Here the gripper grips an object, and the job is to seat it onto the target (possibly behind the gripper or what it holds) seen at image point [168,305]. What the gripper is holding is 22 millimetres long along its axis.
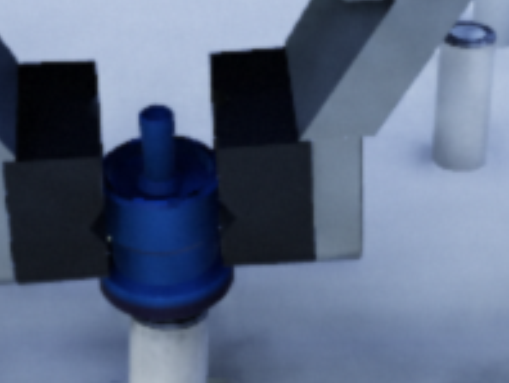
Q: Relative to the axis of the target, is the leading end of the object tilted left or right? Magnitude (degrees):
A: 3 deg right
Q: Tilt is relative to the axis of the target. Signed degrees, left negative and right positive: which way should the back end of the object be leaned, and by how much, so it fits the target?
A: +3°
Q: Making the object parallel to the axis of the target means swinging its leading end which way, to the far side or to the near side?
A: Near side
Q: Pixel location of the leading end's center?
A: (167,280)
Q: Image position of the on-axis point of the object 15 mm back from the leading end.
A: (159,166)
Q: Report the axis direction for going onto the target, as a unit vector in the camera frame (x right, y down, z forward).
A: [-0.07, 0.89, 0.45]
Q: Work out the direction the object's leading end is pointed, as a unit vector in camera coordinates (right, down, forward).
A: [-0.03, 0.82, 0.57]
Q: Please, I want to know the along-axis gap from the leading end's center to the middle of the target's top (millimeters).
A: 3.3
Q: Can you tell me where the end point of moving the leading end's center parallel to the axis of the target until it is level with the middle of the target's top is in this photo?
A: (166,306)
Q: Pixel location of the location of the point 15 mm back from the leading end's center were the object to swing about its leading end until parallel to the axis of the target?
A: (168,156)
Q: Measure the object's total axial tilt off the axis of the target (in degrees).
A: 8
